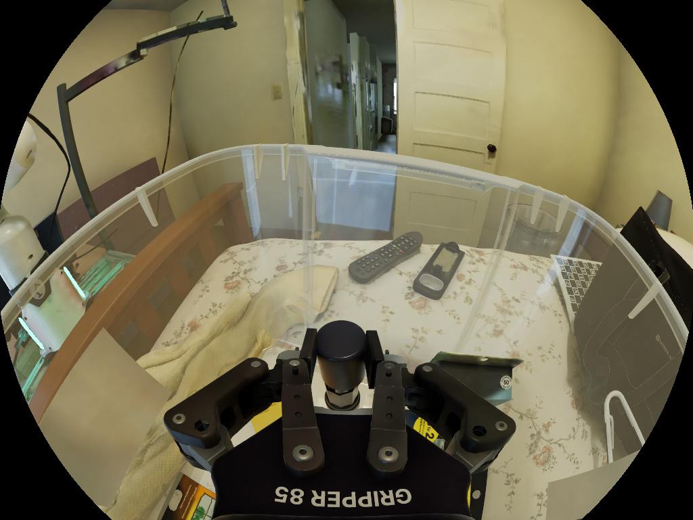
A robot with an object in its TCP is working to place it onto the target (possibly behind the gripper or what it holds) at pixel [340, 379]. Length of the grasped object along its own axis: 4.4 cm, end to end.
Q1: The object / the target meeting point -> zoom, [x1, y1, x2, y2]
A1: [300, 320, 400, 420]
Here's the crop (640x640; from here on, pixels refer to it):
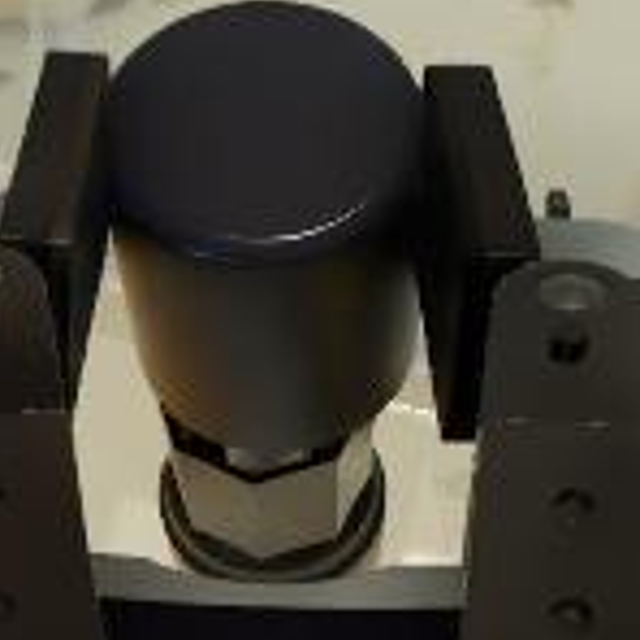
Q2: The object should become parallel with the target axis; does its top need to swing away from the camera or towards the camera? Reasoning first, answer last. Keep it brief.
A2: Lower end at (276, 328)
30 mm back along its center line: (265, 192)
If it were straight, that would be at (268, 208)
The difference has a component of 15.7 px away from the camera
At about 8.0 px/mm, that's 15.7 / 8.0 = 2.0 mm
Its top leans asin(2.0 / 30) = 4° that way, so its lower end points towards the camera
Answer: towards
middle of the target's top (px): (262, 382)
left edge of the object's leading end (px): (135, 337)
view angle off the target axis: 24°
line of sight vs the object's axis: 29°
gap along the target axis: 12.7 mm
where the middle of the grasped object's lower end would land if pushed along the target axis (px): (279, 369)
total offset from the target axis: 2.9 mm
